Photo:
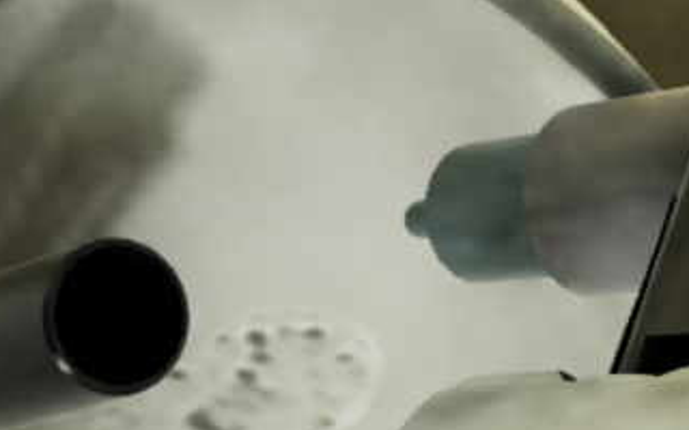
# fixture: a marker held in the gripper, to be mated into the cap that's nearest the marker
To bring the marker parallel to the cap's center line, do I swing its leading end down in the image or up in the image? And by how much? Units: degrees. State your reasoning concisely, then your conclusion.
Leading end at (410, 220)
20 mm back along its center line: (631, 194)
If it were straight, that would be at (635, 149)
The difference has a component of 41.5 px down in the image
At about 15.85 px/mm, that's 41.5 / 15.85 = 2.6 mm
Its rear end leans asin(2.6 / 20) = 7° that way, so its leading end points up in the image
Final answer: 7° down
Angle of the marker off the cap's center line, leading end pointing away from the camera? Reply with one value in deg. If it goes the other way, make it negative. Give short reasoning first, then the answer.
Leading end at (410, 220)
20 mm back along its center line: (631, 194)
If it were straight, that would be at (635, 149)
The difference has a component of 14.0 px toward the camera
At about 9.46 px/mm, that's 14.0 / 9.46 = 1.5 mm
Its rear end leans asin(1.5 / 20) = 4° that way, so its leading end points away from the camera
Final answer: 4
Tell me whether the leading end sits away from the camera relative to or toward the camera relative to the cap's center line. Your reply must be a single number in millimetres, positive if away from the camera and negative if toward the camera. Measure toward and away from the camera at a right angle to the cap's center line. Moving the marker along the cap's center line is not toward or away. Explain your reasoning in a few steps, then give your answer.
Leading end at (410, 220), cap at (121, 314)
Gap along the axis ≈ 28.3 mm
Pushed straight in, it lands at (154, 301)
Its miss has a component of 34.9 px away from the camera
Scale that way ≈ 11.77 px/mm
Offset = 34.9 / 11.77 = 3.0 mm
Final answer: 3.0
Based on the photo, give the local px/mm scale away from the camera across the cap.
12.1
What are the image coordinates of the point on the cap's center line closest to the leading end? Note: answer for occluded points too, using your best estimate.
(381, 233)
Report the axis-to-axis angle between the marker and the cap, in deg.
9
